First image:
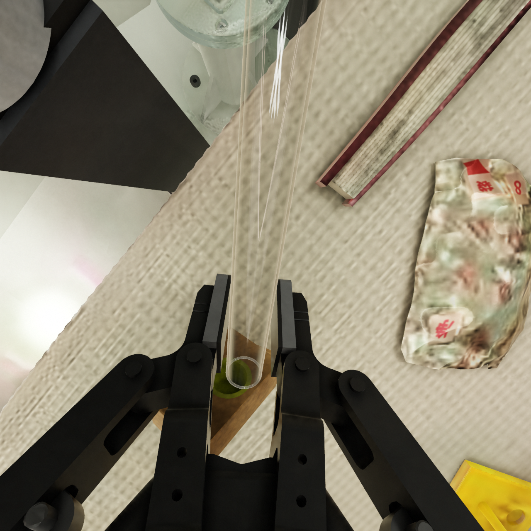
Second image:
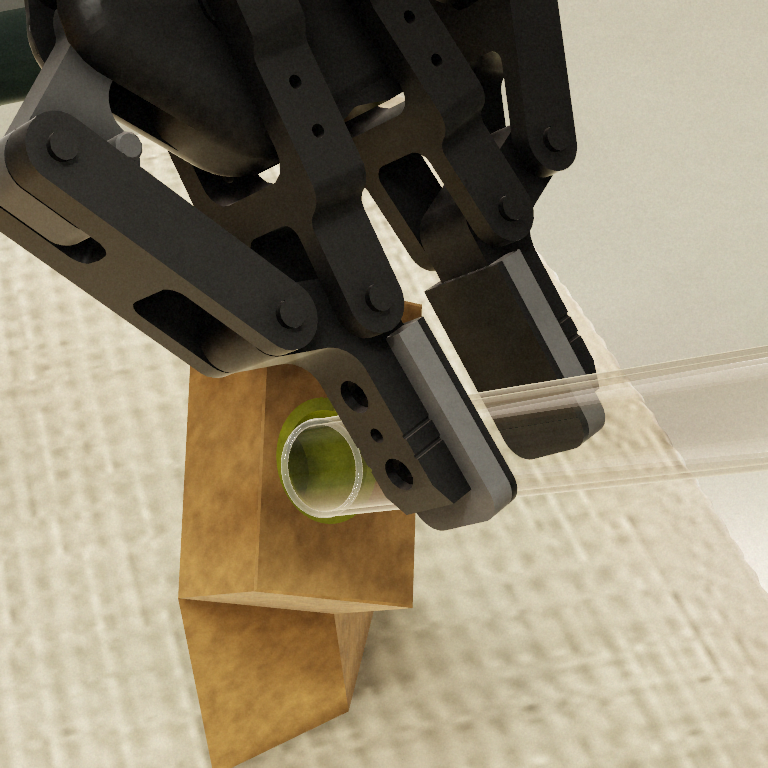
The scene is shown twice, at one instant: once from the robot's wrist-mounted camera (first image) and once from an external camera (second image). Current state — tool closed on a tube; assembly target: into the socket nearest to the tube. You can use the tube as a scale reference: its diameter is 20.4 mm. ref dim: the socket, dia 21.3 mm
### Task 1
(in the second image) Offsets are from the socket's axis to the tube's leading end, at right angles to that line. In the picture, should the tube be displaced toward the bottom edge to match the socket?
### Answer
No
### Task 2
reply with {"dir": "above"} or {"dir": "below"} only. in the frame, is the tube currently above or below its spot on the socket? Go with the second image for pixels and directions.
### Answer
{"dir": "below"}
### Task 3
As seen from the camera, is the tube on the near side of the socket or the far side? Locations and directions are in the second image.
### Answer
near
